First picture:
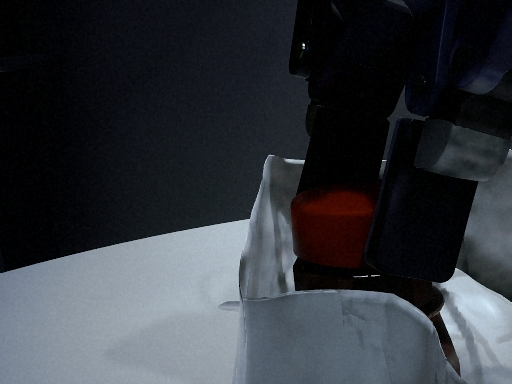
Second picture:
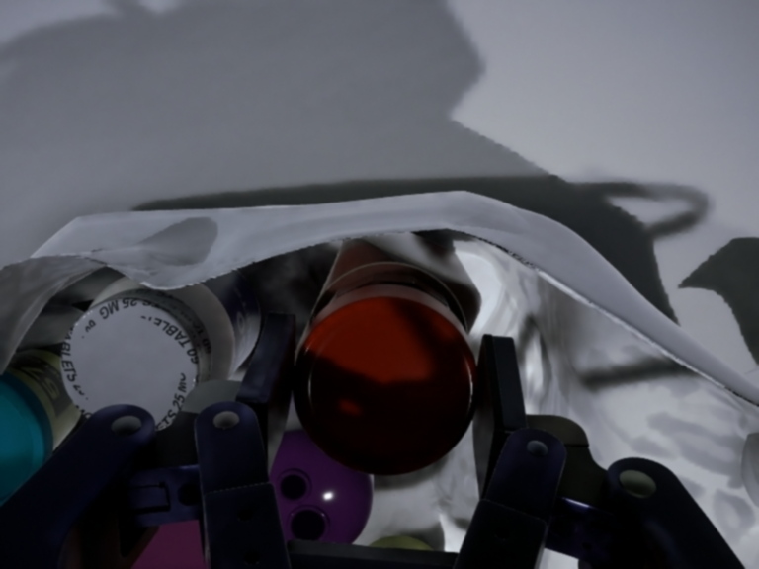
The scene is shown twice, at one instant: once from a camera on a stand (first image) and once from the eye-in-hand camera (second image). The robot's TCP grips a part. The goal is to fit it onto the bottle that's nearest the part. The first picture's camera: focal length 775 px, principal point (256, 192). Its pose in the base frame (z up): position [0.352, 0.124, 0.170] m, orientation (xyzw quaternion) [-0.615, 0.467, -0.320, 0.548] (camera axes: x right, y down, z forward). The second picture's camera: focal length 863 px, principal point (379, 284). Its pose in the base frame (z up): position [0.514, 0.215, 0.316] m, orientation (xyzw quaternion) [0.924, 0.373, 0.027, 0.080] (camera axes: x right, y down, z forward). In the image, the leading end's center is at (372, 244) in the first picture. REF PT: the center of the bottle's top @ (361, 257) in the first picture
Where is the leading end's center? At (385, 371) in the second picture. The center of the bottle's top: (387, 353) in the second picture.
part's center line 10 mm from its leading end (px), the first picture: (370, 209)
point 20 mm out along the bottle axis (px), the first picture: (354, 186)
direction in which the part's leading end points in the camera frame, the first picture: [0.08, 0.98, 0.18]
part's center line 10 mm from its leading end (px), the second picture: (385, 384)
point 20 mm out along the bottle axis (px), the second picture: (387, 375)
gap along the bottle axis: 3 mm
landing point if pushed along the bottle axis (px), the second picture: (385, 368)
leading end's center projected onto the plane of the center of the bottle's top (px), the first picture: (373, 254)

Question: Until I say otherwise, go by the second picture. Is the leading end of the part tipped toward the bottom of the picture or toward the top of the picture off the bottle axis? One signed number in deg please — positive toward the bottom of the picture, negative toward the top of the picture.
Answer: -2

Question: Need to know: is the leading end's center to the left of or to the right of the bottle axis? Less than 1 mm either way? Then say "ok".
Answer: ok

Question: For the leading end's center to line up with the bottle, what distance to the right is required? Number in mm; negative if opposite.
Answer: 0

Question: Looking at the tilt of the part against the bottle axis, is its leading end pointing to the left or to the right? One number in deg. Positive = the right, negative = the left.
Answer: 0

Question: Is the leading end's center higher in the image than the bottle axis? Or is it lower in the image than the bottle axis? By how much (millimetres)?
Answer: 4 mm lower
